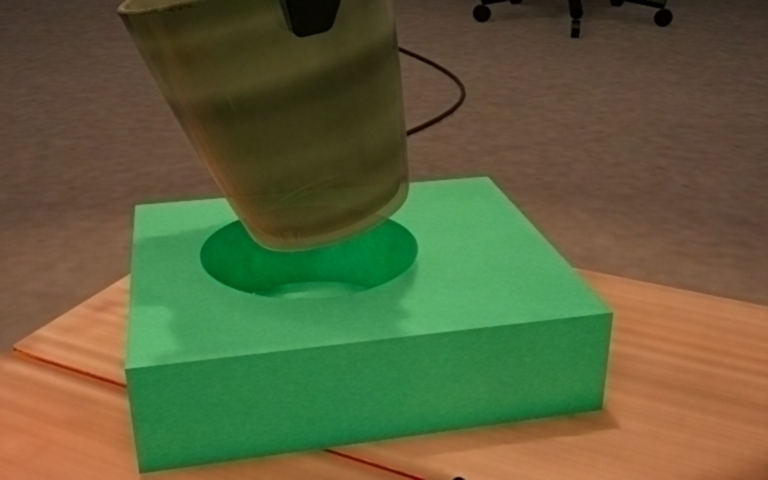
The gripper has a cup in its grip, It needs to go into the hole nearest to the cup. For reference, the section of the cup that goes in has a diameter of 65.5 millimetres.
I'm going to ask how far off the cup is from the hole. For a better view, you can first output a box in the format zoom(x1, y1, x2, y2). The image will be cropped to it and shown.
zoom(140, 0, 600, 460)
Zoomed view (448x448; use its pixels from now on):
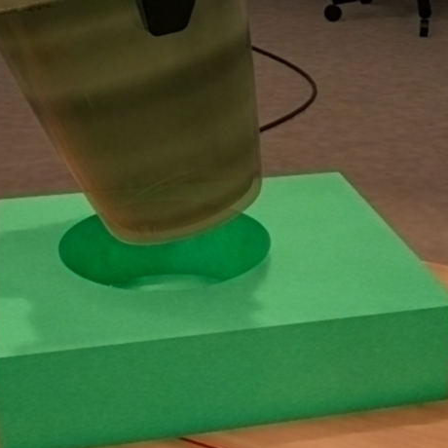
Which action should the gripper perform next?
Swing the cup's top 15.6 degrees right, pivoting on its lower end. Shift the cup 7.4 mm left and 8.2 mm closer to the camera. Then guide it straight in.
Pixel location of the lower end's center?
(186, 208)
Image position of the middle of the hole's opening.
(165, 241)
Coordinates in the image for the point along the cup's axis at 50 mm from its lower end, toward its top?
(139, 67)
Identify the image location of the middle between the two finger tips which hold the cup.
(165, 29)
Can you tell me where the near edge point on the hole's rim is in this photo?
(165, 291)
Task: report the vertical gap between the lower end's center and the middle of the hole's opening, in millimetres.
8.1 mm
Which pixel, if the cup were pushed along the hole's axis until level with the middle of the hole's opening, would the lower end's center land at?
(187, 230)
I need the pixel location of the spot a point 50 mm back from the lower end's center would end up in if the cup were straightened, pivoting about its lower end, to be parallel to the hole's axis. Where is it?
(182, 61)
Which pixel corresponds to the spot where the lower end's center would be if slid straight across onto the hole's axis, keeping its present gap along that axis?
(164, 218)
